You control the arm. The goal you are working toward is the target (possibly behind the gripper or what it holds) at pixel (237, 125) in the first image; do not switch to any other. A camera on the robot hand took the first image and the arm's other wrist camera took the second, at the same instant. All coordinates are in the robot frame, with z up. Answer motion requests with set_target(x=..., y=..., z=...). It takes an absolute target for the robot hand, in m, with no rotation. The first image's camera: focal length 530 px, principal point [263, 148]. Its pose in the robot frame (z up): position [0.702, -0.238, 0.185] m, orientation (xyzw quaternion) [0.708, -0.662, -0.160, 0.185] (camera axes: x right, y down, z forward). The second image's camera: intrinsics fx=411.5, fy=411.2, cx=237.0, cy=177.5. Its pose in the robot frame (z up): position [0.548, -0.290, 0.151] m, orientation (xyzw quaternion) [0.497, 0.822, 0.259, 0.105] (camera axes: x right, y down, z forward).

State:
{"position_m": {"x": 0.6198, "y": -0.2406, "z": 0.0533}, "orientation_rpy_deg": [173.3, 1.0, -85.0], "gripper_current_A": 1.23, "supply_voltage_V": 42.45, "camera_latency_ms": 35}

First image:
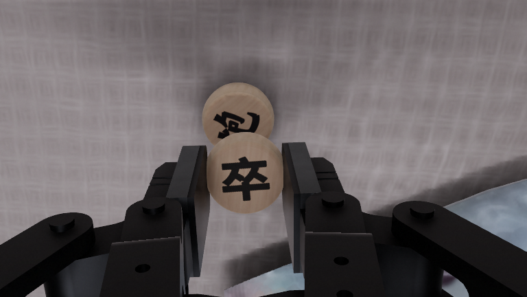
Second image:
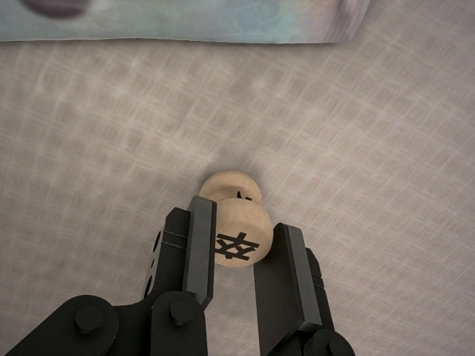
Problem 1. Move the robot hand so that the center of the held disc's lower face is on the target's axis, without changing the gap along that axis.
set_target(x=0.6261, y=-0.2375, z=0.0533)
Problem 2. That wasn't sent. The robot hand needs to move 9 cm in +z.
set_target(x=0.6198, y=-0.2406, z=0.1433)
